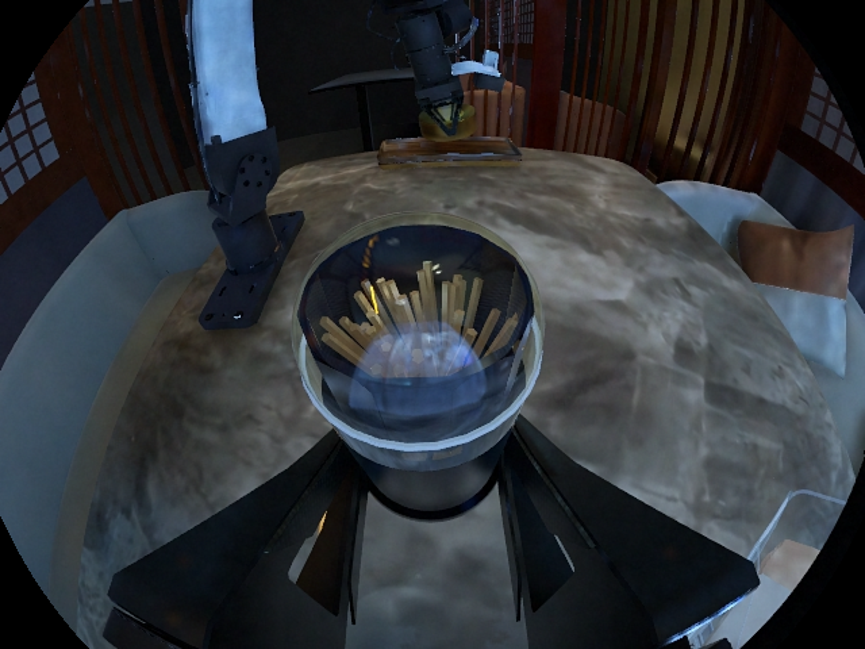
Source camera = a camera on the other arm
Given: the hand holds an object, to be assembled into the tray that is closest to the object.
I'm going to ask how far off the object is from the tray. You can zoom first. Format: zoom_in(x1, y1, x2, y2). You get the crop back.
zoom_in(290, 0, 580, 290)
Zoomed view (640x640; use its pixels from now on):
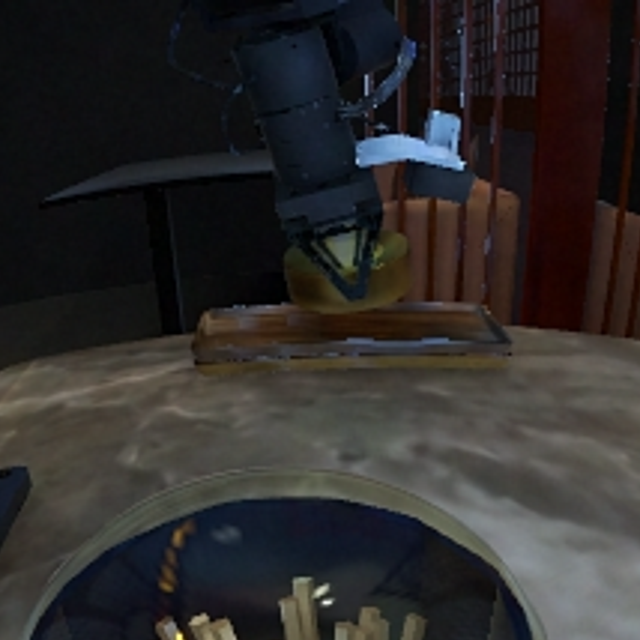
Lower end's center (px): (351, 285)
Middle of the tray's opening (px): (349, 319)
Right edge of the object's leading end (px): (414, 279)
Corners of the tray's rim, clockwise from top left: (208, 310), (479, 304), (510, 342), (194, 348)
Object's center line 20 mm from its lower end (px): (348, 264)
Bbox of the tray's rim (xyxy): [194, 304, 510, 348]
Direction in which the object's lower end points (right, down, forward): [0.17, 0.50, 0.85]
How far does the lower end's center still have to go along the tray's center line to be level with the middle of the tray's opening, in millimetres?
Unclear at this size: probably 0 to 50 mm. A closer look would help.
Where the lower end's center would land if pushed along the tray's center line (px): (352, 318)
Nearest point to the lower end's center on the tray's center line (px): (348, 287)
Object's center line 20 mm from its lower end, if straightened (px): (351, 262)
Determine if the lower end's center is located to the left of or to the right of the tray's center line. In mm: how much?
Can't tell exactly from this view: probably between 2.0 mm left and 9.0 mm right. A closer look or another angle would help.
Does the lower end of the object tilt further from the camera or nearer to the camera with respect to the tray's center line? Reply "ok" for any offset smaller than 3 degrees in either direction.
Further
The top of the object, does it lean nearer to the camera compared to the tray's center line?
Yes
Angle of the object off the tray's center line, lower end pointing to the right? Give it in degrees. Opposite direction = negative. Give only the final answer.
8
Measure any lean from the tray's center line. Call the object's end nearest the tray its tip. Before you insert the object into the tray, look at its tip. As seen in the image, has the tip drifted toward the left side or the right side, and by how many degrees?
The right side, 8 degrees
